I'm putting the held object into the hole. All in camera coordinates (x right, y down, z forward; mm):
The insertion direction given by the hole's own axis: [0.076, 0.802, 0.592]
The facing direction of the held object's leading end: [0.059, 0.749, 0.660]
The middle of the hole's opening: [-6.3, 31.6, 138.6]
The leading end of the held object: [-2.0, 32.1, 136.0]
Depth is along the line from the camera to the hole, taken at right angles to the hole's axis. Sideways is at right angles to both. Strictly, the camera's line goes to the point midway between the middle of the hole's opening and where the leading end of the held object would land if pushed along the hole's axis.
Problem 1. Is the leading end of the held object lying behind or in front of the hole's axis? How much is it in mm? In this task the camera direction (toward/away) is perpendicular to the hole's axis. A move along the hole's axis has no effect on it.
in front, 3.0 mm
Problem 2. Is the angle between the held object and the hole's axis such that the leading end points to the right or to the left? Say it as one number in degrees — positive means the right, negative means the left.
0
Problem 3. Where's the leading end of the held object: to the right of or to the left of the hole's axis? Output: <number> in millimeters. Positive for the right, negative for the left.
4.0
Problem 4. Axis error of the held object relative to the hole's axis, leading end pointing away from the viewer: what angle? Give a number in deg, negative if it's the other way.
5
